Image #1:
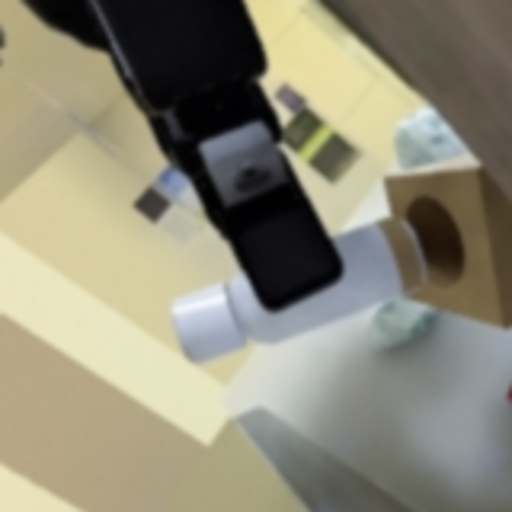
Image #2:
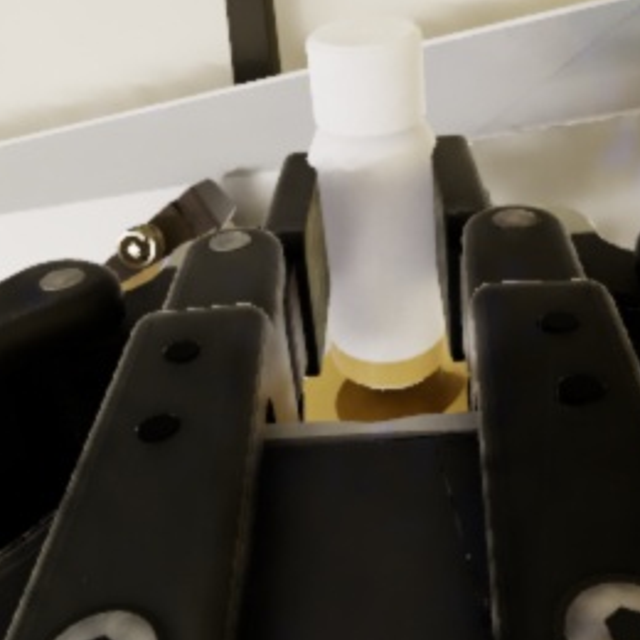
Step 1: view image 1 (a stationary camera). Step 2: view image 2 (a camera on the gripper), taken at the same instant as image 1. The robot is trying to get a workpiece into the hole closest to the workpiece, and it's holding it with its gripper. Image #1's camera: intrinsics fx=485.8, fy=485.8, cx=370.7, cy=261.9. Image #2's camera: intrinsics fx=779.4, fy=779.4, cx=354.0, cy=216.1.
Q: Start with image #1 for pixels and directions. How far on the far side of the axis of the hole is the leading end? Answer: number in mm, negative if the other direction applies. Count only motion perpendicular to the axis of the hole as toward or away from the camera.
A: 0.2

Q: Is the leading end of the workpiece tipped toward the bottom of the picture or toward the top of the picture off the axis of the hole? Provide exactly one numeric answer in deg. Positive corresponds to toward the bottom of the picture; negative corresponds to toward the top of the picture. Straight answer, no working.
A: -1

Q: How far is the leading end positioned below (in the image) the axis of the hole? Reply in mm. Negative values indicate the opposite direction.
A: 0.1

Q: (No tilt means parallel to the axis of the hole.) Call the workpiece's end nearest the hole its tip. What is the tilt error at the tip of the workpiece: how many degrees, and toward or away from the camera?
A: 15° toward the camera

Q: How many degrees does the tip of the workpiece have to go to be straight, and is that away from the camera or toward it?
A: 15°, away from the camera
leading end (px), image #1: [411, 250]
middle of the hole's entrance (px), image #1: [432, 242]
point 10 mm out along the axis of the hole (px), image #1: [403, 253]
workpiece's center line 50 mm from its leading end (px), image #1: [234, 314]
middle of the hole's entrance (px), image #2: [400, 385]
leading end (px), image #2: [389, 356]
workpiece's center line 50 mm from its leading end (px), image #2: [369, 111]
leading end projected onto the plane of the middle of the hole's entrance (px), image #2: [401, 385]
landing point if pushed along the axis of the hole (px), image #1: [432, 243]

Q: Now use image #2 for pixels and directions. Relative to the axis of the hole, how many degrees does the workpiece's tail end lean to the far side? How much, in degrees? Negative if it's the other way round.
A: -7

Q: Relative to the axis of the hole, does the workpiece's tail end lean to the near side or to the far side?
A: near side
